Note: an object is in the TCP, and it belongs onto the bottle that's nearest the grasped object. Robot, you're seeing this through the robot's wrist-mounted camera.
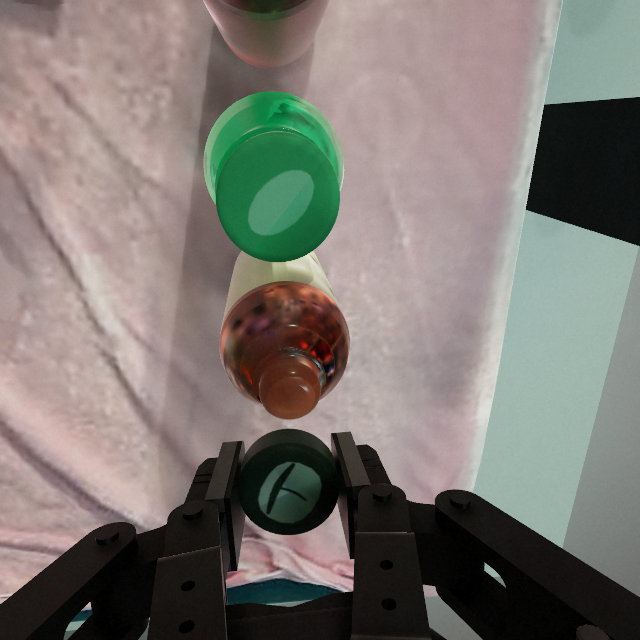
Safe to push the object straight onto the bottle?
Not yet. Swing the object's back end 16° further from the camera, pivoting on its leading end. Shift the object 2.5 mm to the right. Then slide it straight on.

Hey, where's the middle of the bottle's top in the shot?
[291, 399]

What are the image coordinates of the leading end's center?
[289, 469]

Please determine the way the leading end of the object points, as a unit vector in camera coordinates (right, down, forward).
[-0.09, -0.13, 0.99]

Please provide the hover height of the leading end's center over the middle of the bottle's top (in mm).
39.9 mm

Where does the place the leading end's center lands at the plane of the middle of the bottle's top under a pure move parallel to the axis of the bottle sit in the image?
[285, 402]
